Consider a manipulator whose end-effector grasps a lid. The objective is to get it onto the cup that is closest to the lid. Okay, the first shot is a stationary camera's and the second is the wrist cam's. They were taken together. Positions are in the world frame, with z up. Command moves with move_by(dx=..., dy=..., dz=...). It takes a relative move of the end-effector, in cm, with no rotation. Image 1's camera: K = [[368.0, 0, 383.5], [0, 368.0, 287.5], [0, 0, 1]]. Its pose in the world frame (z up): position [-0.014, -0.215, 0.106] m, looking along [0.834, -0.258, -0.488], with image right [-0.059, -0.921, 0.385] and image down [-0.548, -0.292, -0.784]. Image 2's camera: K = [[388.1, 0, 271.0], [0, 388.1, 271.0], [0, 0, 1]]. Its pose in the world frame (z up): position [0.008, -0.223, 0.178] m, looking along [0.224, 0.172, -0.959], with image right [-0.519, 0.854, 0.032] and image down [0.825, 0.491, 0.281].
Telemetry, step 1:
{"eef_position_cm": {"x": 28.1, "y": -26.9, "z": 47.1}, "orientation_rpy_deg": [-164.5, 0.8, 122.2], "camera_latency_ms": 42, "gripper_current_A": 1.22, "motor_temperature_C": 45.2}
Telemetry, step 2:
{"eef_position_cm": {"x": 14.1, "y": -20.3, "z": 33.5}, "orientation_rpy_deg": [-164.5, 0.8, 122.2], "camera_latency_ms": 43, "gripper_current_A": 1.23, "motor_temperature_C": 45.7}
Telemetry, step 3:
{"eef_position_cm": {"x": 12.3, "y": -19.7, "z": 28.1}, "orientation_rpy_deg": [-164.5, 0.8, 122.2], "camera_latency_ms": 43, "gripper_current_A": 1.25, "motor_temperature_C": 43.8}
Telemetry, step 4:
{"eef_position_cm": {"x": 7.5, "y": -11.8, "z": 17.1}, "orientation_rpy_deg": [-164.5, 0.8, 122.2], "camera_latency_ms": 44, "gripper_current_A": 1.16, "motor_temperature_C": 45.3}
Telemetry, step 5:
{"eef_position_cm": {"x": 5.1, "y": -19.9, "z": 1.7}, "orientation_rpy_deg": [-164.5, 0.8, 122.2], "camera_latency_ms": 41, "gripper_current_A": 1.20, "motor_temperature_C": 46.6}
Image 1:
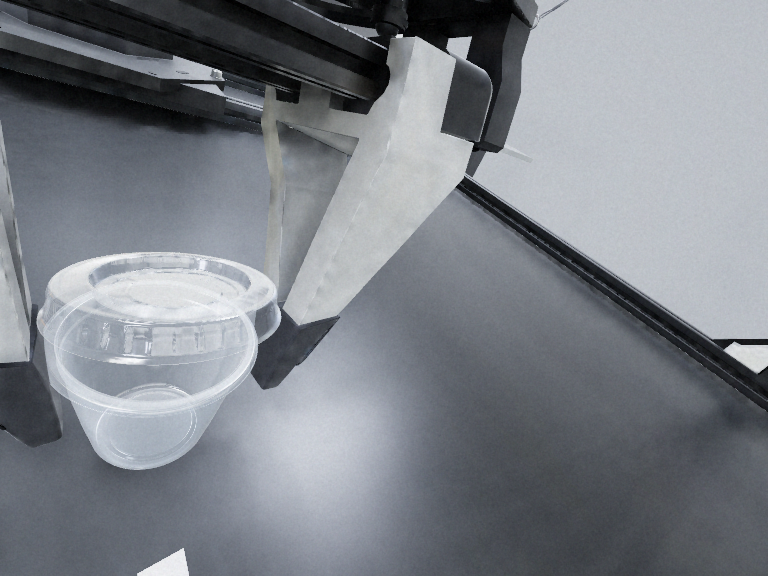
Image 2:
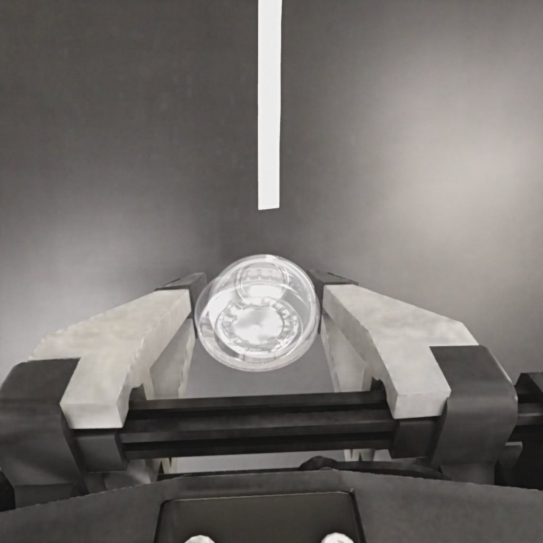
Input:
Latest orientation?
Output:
[-164.5, 0.8, 122.2]
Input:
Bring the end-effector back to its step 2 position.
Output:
move_by(dx=9.0, dy=-0.4, dz=31.8)
